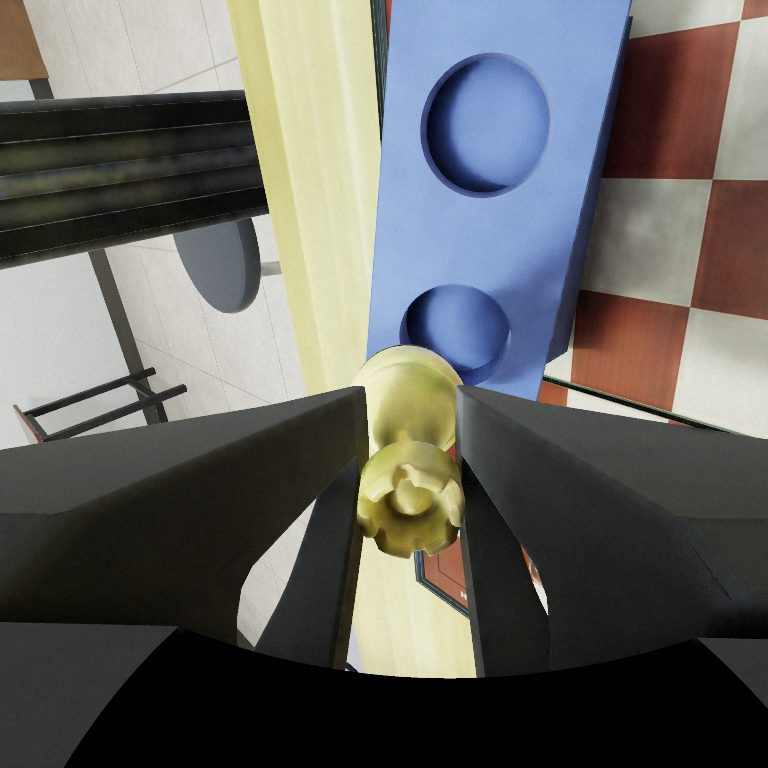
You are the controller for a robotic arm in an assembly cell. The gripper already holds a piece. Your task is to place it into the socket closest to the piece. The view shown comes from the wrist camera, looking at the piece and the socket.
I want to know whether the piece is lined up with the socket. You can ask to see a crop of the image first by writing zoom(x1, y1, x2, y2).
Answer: zoom(150, 180, 580, 610)
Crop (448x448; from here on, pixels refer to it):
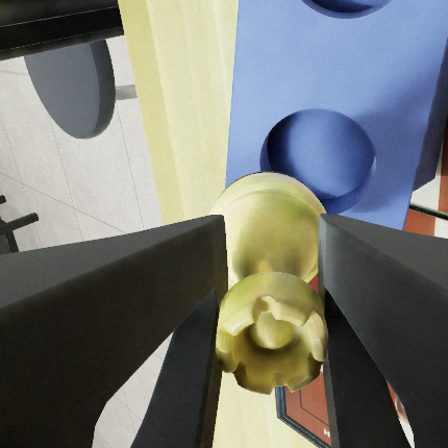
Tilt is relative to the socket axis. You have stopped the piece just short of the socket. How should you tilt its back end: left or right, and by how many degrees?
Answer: Left, 10°
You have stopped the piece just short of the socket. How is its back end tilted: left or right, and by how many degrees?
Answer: Right, 10°
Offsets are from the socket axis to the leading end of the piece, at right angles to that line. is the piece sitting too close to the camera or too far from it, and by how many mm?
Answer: too far from the camera, 5.6 mm
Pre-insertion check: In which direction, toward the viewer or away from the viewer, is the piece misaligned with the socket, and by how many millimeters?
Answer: Away from the viewer, 5.6 mm
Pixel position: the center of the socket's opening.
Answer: (316, 165)
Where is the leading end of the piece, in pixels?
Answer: (267, 222)
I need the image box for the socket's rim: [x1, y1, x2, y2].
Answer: [259, 108, 375, 216]
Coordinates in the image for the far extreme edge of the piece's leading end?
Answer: (254, 268)
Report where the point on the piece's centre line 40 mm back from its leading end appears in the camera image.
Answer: (272, 344)
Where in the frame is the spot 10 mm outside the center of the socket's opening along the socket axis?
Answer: (313, 180)
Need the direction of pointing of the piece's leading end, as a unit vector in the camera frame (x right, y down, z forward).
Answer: [0.02, -0.43, 0.90]
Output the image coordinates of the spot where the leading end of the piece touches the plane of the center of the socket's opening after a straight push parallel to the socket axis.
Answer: (283, 177)
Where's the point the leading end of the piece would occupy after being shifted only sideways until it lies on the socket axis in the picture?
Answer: (306, 208)
